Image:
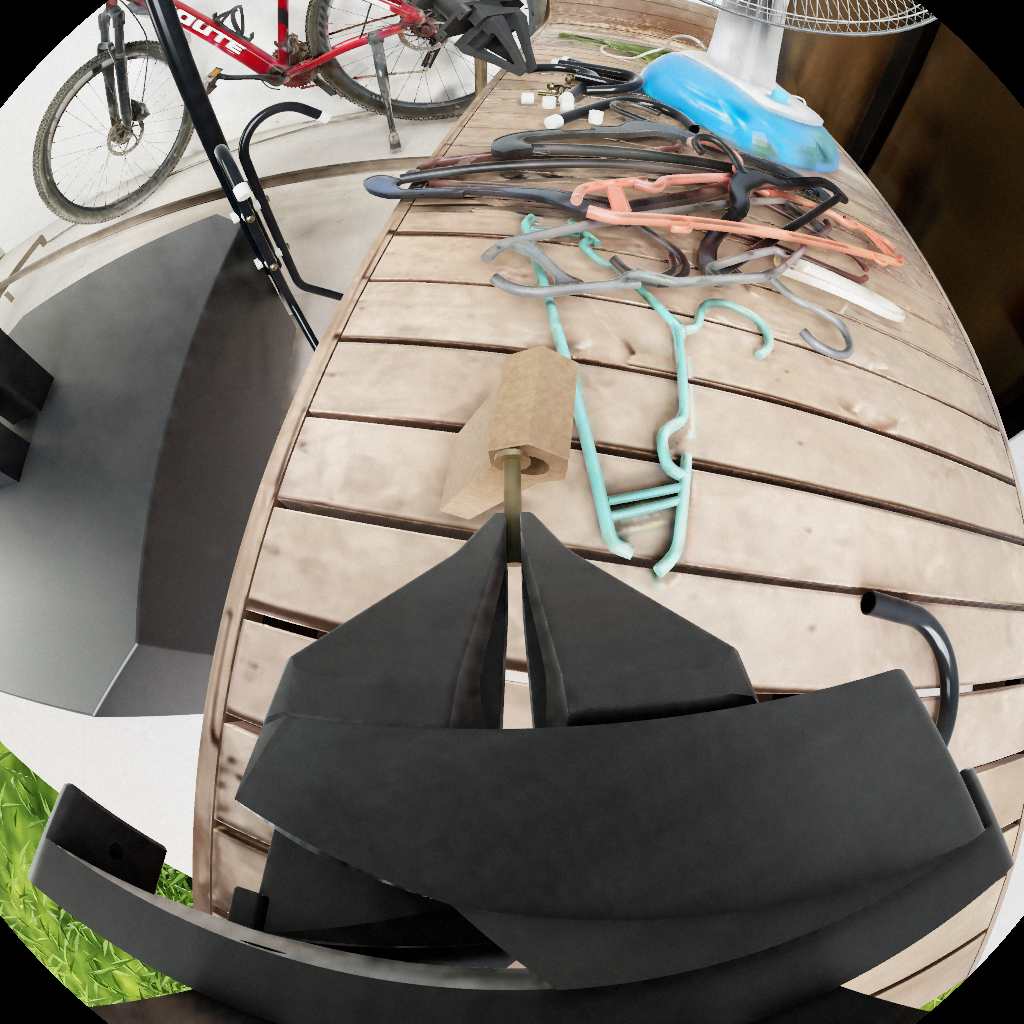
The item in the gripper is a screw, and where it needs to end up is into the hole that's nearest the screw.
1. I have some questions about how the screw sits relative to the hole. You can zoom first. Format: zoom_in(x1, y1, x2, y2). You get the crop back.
zoom_in(420, 390, 630, 600)
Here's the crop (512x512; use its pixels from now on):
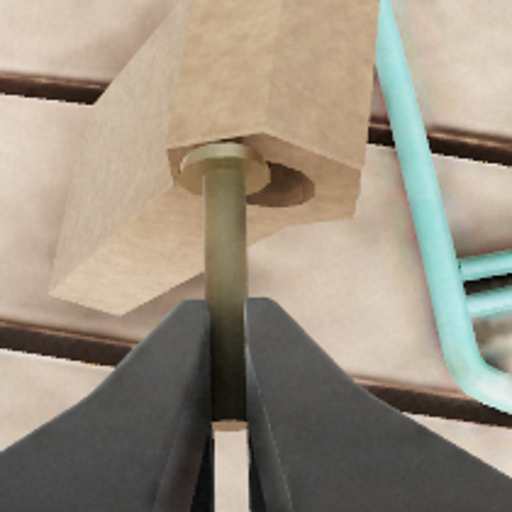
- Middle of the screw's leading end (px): x=223, y=154
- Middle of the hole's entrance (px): x=263, y=184
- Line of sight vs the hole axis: 64°
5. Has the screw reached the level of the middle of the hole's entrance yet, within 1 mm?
Yes
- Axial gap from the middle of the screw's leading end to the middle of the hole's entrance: 0.7 mm
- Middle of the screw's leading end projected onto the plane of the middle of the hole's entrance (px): x=224, y=149
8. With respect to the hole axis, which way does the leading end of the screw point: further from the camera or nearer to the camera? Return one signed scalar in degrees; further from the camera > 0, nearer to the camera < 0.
+1
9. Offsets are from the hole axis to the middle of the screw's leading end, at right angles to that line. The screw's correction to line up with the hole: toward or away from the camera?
Away
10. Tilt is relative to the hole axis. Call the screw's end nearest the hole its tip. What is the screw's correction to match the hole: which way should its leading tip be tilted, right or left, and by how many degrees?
Right, 9 degrees
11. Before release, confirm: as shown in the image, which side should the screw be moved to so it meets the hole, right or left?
Right
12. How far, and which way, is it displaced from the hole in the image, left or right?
5.1 mm left
